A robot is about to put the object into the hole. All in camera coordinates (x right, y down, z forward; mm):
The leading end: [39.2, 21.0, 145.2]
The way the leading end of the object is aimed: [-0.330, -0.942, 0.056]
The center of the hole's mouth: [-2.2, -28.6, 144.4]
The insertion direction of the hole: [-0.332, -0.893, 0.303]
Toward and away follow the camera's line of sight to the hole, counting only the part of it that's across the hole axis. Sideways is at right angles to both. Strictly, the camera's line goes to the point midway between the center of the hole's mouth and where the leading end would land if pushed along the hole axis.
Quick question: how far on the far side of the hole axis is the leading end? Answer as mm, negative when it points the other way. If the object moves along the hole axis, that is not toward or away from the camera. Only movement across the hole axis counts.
+21.9

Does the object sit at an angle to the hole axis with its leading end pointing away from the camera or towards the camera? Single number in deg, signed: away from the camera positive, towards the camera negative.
-14

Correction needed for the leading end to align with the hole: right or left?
Left
